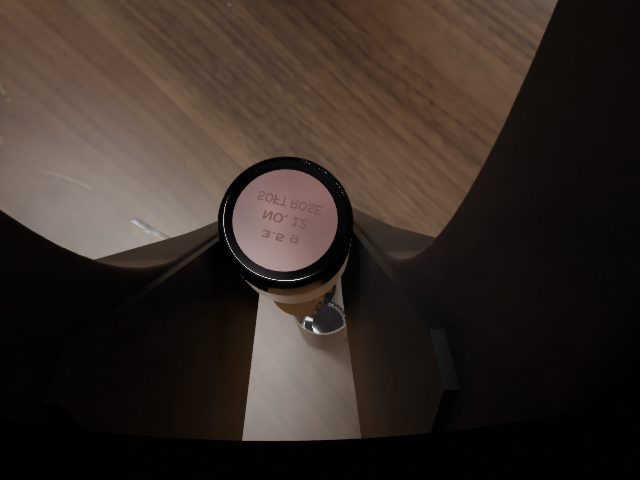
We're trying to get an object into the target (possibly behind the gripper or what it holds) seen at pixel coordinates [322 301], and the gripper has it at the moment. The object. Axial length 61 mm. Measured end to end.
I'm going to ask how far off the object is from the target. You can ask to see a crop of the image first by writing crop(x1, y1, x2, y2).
crop(210, 190, 430, 410)
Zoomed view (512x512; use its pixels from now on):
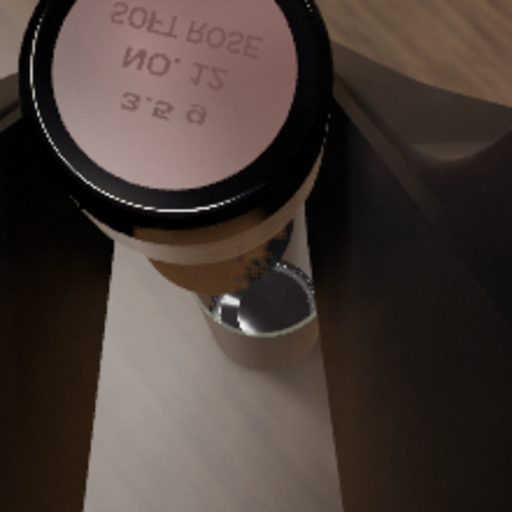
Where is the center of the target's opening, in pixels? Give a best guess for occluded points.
[262, 258]
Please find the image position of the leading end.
[215, 216]
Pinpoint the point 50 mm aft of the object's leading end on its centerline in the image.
[185, 108]
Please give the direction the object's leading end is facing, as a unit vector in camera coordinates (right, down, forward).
[0.01, 0.21, 0.98]
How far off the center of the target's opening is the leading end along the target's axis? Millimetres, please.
Hard to tell when looking along the axis: about 23 to 40 mm. A side view would help.
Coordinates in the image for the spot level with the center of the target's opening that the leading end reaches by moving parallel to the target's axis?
[225, 261]
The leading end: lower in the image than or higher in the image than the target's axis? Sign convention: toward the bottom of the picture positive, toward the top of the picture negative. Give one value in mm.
0.3
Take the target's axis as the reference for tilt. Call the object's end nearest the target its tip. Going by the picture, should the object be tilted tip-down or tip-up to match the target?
tip-down
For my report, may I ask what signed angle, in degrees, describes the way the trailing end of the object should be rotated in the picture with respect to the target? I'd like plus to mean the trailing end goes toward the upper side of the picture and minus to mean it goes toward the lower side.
+2.7°
